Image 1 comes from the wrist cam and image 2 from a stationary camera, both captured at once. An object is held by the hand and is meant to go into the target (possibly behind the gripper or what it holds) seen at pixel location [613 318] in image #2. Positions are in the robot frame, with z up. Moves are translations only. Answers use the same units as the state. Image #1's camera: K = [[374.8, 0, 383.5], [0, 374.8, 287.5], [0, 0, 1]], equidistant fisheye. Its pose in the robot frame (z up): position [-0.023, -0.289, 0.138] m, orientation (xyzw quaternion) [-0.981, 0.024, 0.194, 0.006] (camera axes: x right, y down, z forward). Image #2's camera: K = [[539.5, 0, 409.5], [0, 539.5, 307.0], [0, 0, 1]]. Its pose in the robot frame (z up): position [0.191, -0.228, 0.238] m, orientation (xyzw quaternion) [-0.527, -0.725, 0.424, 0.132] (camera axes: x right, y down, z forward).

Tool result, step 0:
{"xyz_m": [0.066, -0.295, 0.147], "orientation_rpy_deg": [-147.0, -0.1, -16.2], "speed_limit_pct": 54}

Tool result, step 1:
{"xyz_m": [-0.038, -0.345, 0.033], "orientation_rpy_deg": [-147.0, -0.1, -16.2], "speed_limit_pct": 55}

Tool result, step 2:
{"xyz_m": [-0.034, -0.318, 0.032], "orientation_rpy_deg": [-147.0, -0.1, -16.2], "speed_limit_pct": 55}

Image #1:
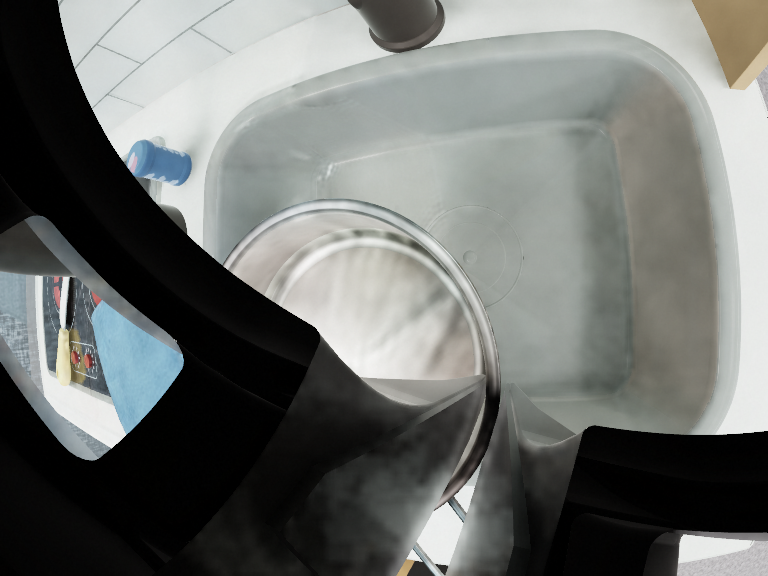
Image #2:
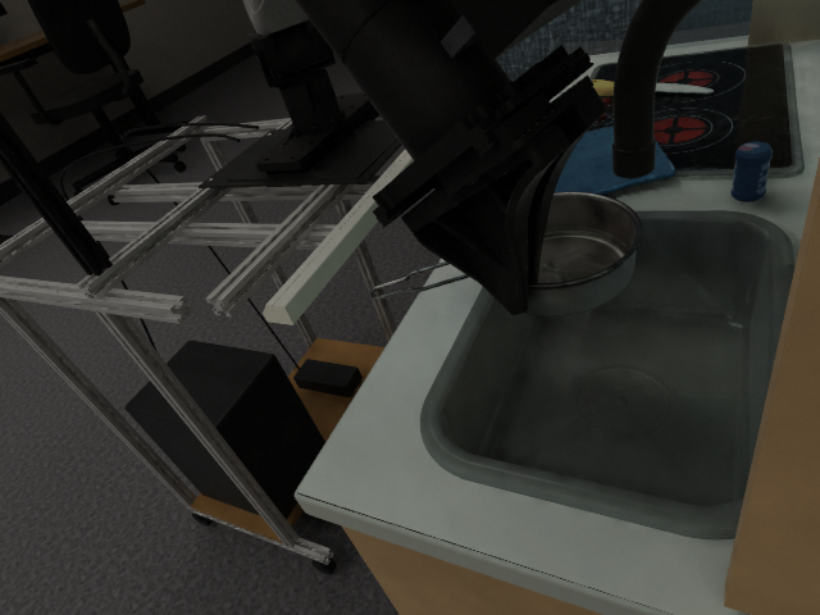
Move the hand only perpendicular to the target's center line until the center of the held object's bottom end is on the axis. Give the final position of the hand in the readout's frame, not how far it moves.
[-0.015, -0.282, 0.032]
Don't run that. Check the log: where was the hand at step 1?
[-0.038, -0.345, 0.033]
